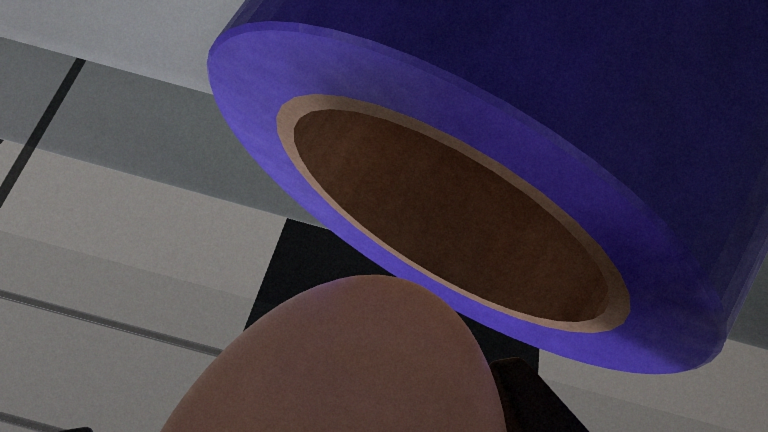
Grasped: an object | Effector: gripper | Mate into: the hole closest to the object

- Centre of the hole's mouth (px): (443, 224)
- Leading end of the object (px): (410, 286)
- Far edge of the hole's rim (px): (418, 265)
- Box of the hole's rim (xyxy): [293, 110, 607, 322]
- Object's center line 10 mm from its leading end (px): (383, 358)
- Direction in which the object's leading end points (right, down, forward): [0.35, -0.86, 0.37]

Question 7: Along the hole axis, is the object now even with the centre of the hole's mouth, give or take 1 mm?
No
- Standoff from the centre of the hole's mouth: 9.4 mm
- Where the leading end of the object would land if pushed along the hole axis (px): (446, 227)
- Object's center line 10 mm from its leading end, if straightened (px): (370, 353)

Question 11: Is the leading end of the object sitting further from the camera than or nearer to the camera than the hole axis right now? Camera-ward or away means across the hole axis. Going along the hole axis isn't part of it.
Further

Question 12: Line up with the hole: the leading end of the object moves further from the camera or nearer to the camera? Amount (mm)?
0.6 mm nearer

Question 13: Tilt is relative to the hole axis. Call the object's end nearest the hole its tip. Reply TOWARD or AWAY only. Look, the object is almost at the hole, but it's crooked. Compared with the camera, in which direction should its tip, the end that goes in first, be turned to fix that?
TOWARD

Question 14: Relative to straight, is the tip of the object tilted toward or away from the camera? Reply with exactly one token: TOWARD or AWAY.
AWAY

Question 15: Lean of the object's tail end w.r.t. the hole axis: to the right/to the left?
Right
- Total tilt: 10.4 degrees
